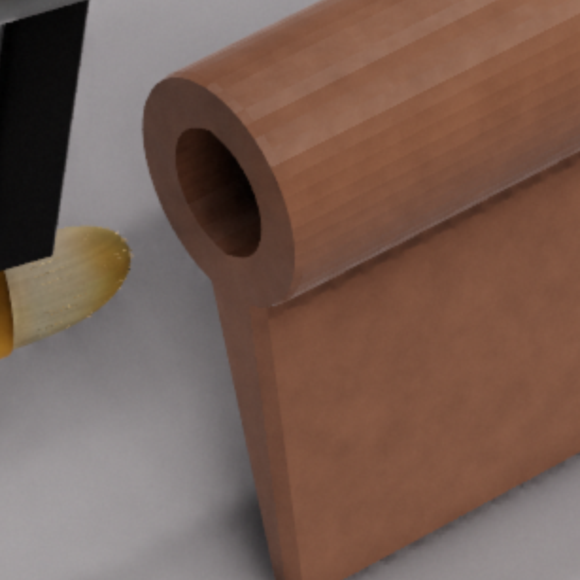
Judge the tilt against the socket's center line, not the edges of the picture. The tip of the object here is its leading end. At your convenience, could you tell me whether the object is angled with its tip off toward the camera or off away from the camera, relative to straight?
Toward
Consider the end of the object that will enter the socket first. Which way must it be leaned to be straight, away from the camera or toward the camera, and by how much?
Away from the camera, 5°
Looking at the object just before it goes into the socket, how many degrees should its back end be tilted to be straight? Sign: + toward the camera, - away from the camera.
+5°
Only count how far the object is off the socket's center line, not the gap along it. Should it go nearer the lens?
Yes
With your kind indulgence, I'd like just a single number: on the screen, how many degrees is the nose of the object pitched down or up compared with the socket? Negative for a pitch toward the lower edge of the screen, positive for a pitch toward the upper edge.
-6°
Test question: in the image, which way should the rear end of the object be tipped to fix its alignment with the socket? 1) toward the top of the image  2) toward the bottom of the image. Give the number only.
2
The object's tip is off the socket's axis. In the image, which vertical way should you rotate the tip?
Up
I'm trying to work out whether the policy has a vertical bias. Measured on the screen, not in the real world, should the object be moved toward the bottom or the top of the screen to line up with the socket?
Top
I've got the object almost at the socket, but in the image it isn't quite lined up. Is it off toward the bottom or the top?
bottom
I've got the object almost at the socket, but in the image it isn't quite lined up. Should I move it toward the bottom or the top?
top
